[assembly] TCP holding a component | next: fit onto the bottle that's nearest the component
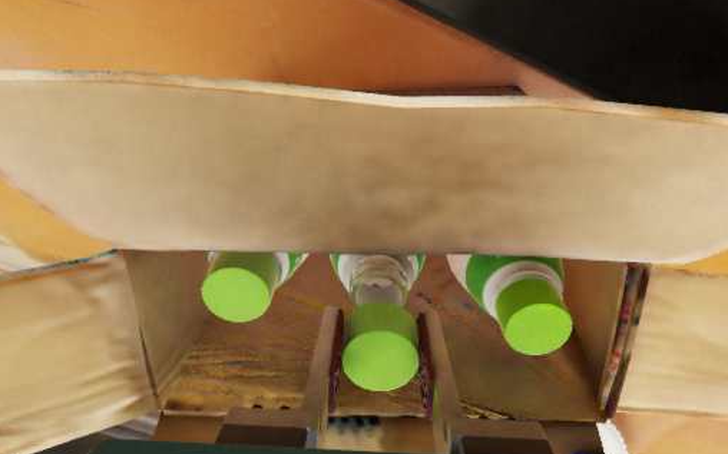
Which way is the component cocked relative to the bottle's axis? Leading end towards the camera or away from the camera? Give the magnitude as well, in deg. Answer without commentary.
3 degrees away
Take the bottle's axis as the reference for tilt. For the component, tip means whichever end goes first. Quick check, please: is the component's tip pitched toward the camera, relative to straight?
No
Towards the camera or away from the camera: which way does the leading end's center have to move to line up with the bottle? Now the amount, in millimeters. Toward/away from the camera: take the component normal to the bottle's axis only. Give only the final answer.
5.7 mm towards
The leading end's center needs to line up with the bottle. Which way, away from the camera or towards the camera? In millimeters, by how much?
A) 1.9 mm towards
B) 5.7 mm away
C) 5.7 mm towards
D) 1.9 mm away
C
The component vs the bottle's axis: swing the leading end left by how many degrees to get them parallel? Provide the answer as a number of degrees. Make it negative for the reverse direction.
0
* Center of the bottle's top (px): (378, 296)
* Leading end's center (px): (379, 332)
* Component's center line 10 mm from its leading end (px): (380, 350)
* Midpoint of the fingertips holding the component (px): (380, 327)
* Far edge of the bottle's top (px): (379, 318)
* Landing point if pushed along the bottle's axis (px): (379, 307)
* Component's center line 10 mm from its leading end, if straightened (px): (380, 351)
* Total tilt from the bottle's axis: 3 degrees
